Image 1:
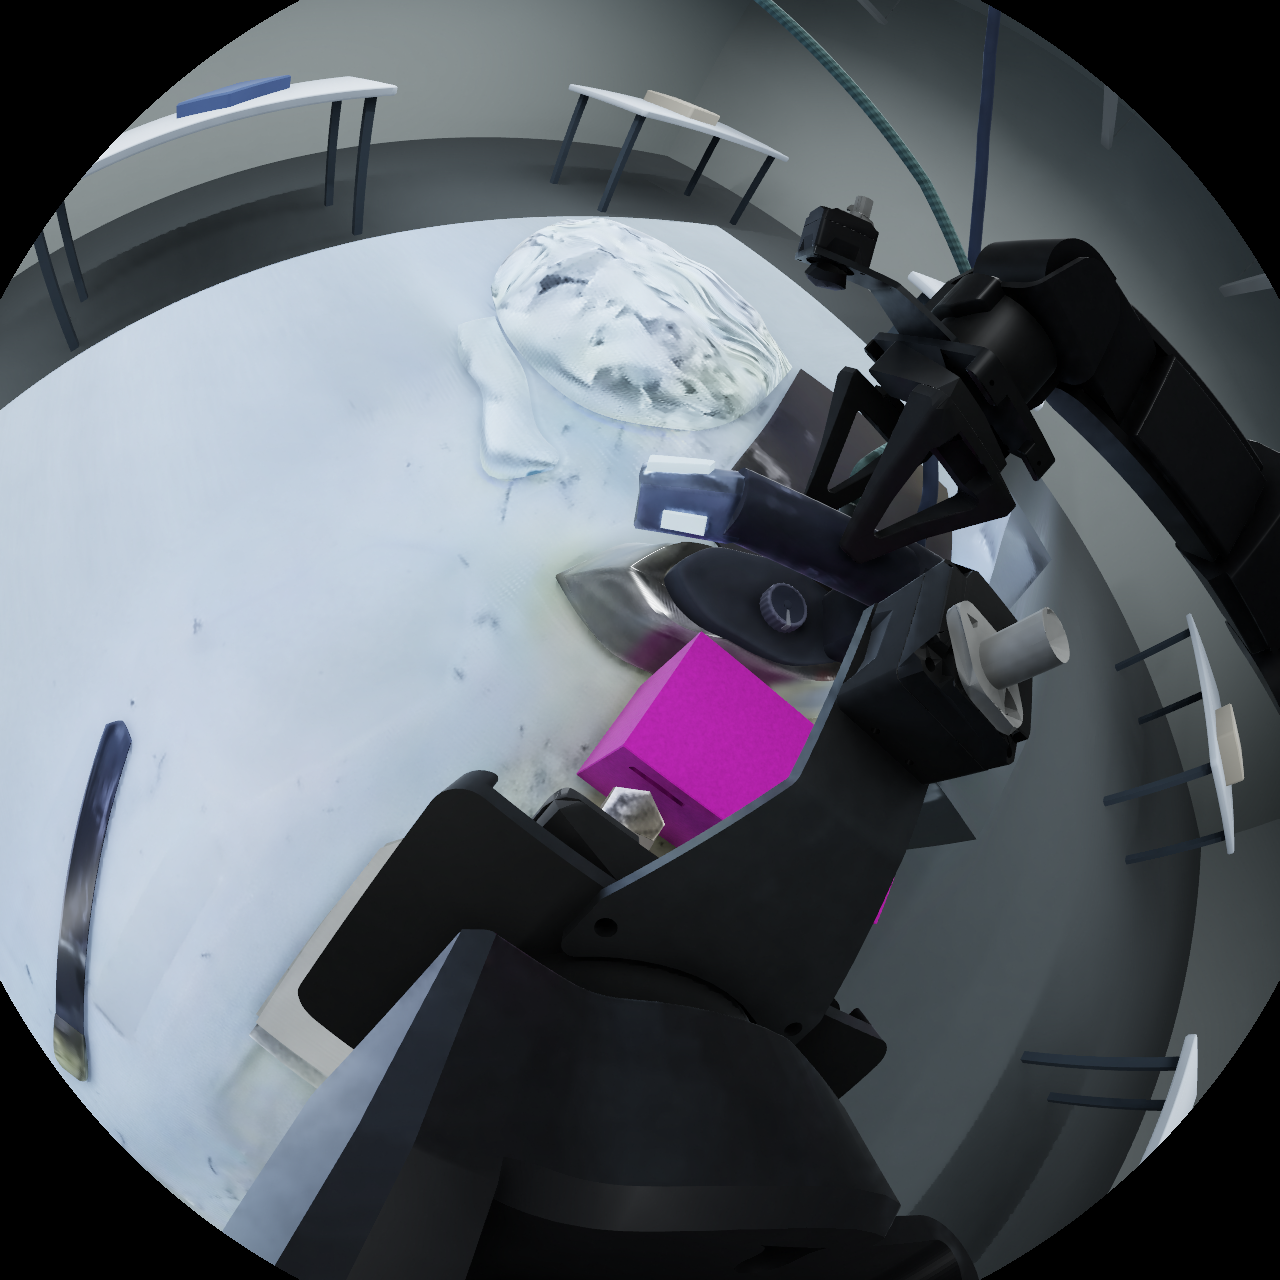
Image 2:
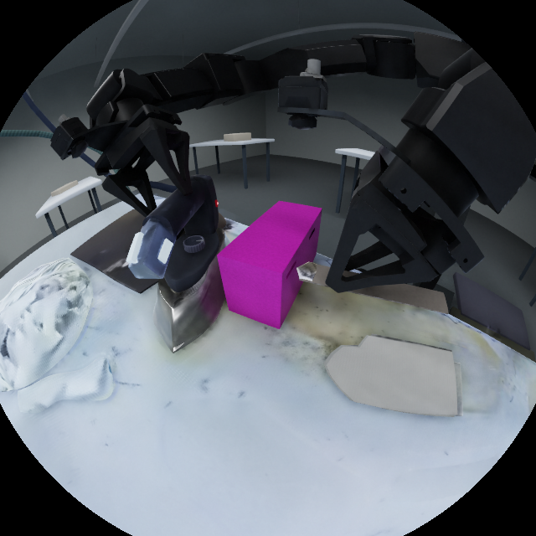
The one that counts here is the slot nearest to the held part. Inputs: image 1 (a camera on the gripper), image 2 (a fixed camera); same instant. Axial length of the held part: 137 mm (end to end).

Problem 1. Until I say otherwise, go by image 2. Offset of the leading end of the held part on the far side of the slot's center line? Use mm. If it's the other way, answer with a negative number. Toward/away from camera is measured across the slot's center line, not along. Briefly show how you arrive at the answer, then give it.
Image 2: leading end at [296, 268], slot at [291, 269]
Image 1: leading end at [648, 791], slot at [657, 786]
Let g be the gap along the axis, d the offset away from image 2's camera, and s the offset downward in image 2
s ≈ -1.6 mm
In image 2 it looks 4.2 mm out along the axis: 0.97 g + 0.23 d = 4.2
In image 1 it looks -1.9 mm across the axis (right is positive): 0.58 d - 0.82 s = -1.9
Solving: g = 5.6 mm, d = -5.5 mm
Answer: -5.5
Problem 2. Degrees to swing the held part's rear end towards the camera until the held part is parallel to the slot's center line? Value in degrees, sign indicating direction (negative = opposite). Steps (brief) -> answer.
If it were straight, the held part would be seen about 78° from end-on
It's seen about 76° from end-on
Its rear end leans 78 - 76 = 2° closer to the camera, so its leading end points farther from the camera
Answer: -2
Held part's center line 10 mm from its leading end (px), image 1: [635, 812]
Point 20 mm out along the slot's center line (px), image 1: [631, 827]
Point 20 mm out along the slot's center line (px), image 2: [312, 275]
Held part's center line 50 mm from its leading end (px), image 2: [353, 281]
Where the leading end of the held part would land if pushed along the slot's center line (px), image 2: [290, 267]
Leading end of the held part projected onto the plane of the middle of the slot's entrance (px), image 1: [656, 780]
